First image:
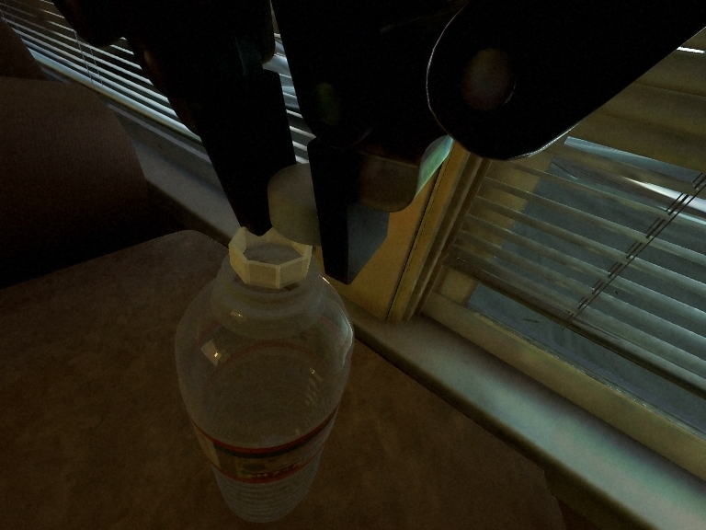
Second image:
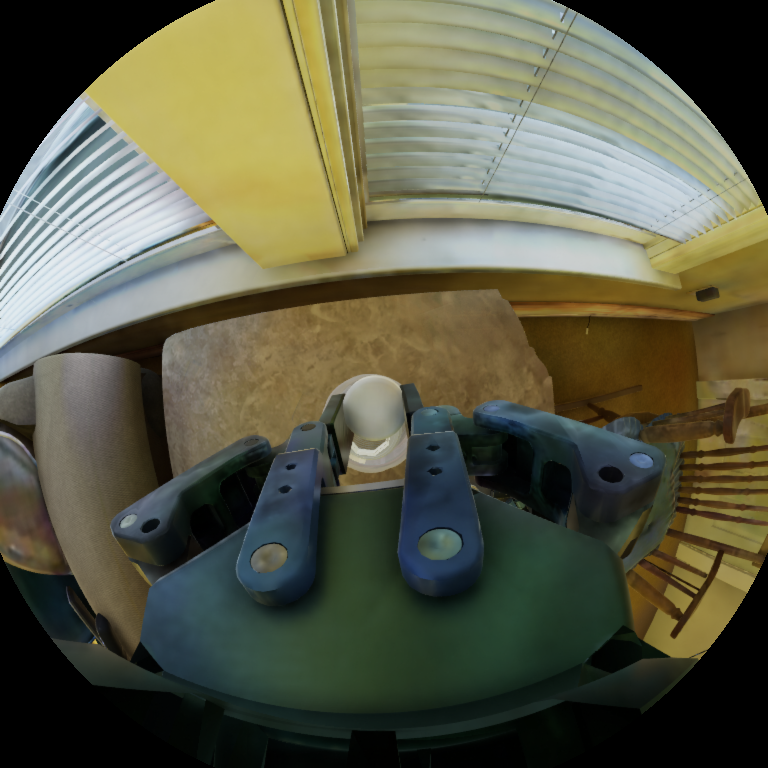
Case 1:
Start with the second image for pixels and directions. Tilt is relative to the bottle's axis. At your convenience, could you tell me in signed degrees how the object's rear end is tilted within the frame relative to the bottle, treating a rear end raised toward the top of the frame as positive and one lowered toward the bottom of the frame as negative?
-7°
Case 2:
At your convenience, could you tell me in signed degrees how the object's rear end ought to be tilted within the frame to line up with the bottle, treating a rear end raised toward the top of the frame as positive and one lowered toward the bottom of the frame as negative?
+7°
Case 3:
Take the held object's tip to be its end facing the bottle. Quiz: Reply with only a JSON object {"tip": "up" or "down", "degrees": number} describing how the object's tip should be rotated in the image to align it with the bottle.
{"tip": "down", "degrees": 7}
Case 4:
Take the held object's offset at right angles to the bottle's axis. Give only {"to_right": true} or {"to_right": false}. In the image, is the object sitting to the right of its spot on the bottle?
{"to_right": true}
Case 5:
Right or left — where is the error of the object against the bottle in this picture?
Right
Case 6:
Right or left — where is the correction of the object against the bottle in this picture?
Left
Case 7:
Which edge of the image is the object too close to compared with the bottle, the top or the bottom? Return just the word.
top
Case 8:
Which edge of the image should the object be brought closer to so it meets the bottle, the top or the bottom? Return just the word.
bottom
